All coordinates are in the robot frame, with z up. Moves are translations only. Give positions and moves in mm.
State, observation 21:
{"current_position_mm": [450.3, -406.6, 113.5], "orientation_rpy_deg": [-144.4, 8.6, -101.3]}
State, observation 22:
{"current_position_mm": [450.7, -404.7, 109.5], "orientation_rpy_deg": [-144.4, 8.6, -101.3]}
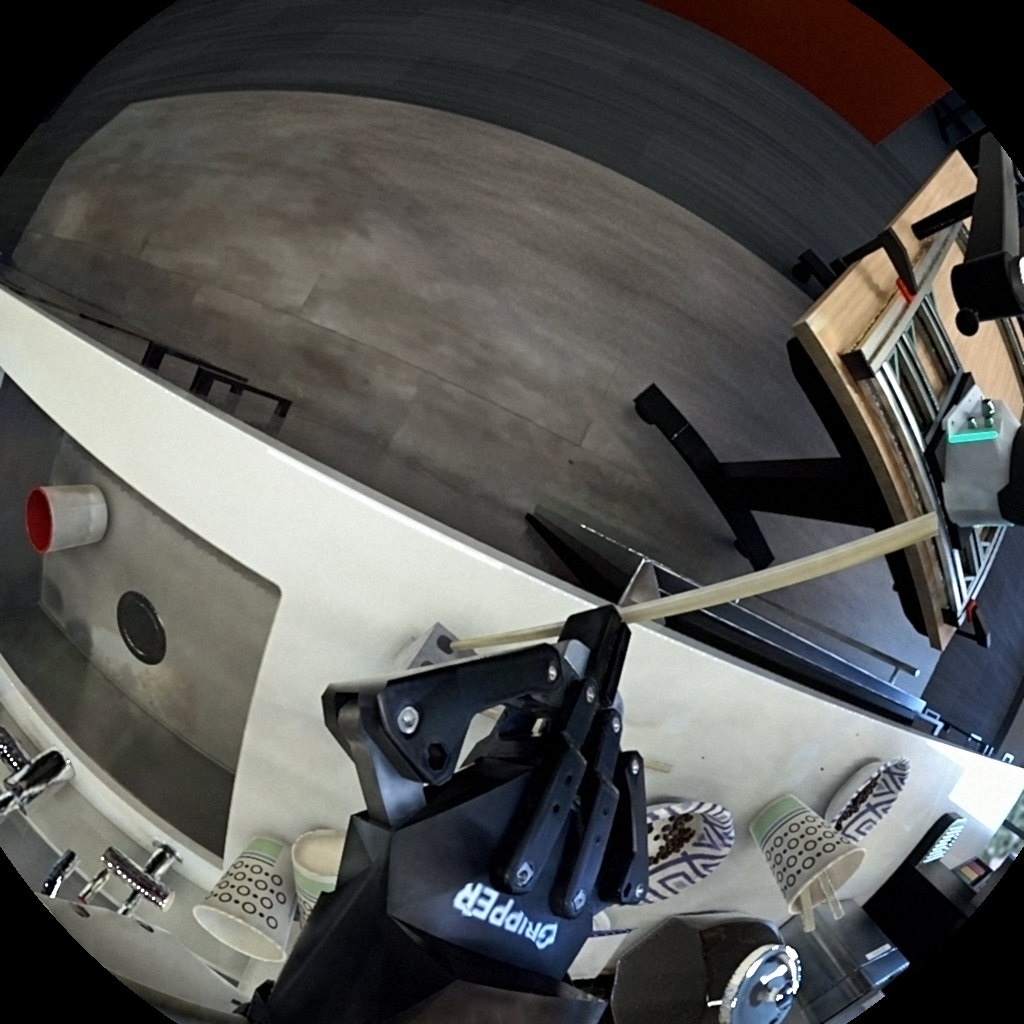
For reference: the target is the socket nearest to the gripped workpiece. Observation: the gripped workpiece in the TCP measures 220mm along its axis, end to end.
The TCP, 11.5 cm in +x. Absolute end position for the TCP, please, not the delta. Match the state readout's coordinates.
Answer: [565.7, -404.7, 109.5]
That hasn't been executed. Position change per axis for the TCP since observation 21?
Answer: [0.4, 1.9, -4.0]
